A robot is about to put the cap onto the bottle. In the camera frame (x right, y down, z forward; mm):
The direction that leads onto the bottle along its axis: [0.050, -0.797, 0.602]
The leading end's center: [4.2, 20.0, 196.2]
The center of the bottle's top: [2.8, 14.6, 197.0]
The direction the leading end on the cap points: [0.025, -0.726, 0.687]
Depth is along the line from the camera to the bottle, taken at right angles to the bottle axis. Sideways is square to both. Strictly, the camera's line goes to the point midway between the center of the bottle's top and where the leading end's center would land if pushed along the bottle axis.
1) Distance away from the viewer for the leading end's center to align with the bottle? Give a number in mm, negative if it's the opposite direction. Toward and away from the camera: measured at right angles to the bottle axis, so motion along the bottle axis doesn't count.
-2.6
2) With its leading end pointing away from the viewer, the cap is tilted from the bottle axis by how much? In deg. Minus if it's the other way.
+6.4
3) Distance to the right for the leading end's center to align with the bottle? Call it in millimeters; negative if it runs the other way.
-1.7
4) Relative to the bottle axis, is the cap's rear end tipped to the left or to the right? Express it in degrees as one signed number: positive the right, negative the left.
+1.3
